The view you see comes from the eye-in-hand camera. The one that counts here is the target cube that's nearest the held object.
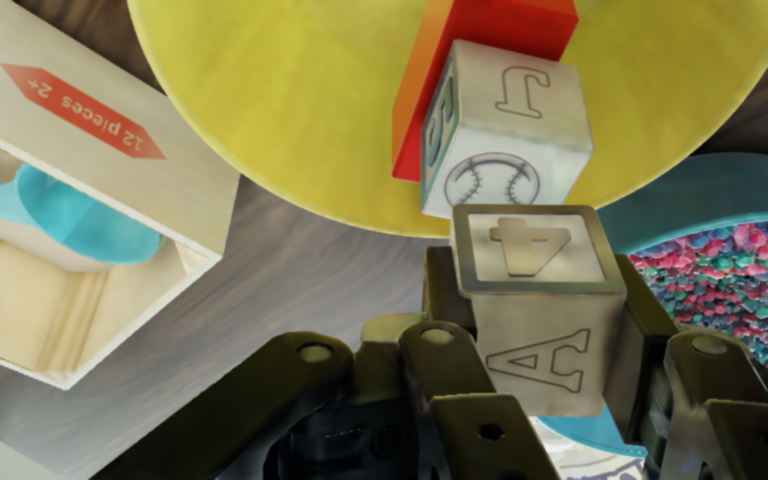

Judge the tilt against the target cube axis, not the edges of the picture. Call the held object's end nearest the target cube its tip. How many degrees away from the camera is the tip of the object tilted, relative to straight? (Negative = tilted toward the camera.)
16°

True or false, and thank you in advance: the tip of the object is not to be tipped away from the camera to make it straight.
True

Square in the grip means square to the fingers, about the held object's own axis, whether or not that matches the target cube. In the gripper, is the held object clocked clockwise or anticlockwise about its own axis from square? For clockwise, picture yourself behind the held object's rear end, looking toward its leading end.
Anticlockwise

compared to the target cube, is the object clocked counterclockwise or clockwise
counterclockwise

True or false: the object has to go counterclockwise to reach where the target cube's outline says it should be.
False.

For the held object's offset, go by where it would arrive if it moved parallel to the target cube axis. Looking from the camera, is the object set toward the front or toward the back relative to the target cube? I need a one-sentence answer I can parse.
It is set toward the back.

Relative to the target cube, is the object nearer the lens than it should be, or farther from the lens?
Farther

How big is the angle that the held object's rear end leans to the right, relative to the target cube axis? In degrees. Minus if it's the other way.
4

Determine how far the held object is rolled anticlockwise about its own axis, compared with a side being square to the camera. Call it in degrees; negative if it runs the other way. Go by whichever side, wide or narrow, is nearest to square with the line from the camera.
-16

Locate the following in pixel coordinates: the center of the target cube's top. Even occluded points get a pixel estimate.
(503, 185)

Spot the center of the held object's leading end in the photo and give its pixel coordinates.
(516, 264)

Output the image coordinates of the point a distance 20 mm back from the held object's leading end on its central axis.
(529, 322)

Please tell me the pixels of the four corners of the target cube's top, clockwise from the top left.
(458, 120), (596, 150), (543, 240), (419, 216)

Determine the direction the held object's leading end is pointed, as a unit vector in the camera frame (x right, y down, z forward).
[0.01, -0.53, 0.85]

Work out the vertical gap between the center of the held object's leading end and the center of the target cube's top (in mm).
17

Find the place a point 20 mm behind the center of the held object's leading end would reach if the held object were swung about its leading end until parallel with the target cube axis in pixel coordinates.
(524, 341)

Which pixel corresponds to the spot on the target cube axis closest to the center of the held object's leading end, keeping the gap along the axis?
(509, 241)

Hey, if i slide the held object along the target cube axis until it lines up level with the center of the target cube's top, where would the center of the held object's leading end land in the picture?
(510, 208)
